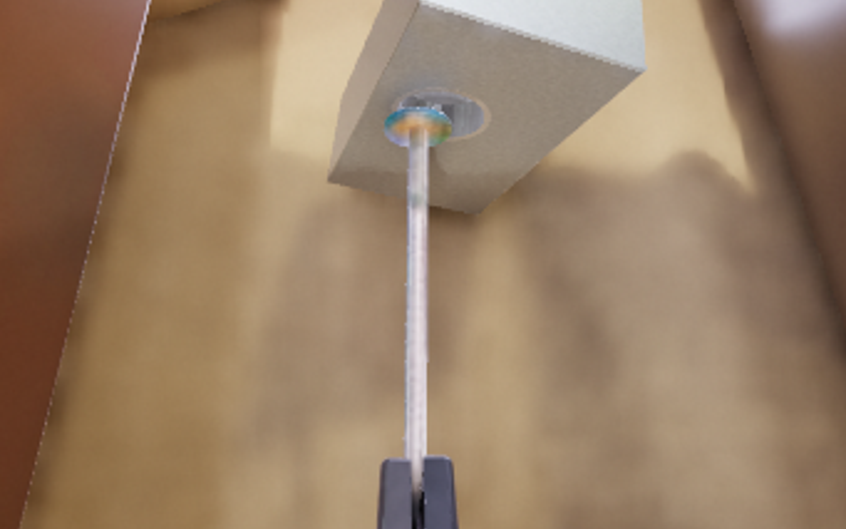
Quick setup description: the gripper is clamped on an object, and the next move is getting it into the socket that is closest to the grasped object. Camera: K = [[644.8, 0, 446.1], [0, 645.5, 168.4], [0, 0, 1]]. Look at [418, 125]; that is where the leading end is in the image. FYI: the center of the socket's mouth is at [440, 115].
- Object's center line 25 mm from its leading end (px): [417, 207]
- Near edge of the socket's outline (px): [444, 91]
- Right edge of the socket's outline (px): [484, 120]
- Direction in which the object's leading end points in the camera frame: [-0.01, -0.88, 0.47]
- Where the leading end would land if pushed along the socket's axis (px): [419, 114]
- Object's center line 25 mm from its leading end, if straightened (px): [408, 208]
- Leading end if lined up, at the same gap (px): [440, 126]
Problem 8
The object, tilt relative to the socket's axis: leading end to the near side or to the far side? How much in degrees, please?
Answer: 2° to the far side
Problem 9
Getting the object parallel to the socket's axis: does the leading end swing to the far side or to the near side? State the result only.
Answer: Near side
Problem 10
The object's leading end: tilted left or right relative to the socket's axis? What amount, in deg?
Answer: 5° left
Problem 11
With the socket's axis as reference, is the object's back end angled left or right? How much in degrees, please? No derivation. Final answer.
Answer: 5° right
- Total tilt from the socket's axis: 5°
